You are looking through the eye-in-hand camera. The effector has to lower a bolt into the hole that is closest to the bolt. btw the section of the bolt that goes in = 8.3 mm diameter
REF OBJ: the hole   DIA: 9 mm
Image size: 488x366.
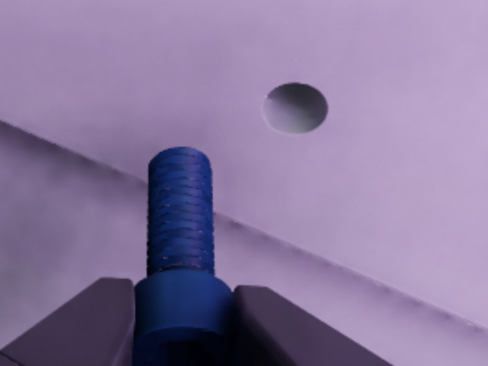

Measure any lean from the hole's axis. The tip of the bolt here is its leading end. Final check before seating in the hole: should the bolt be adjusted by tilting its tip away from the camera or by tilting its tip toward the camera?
It should be adjusted by tilting its tip 10.2° away from the camera.

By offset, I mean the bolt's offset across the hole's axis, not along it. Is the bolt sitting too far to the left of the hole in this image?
Yes

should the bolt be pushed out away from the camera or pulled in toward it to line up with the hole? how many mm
pushed out away from the camera, 3.8 mm

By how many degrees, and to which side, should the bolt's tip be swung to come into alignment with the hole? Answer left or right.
3.6 degrees, right

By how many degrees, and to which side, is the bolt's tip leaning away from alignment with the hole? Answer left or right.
3.6 degrees, left

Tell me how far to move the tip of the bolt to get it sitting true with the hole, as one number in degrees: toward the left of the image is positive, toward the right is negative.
-3.6°
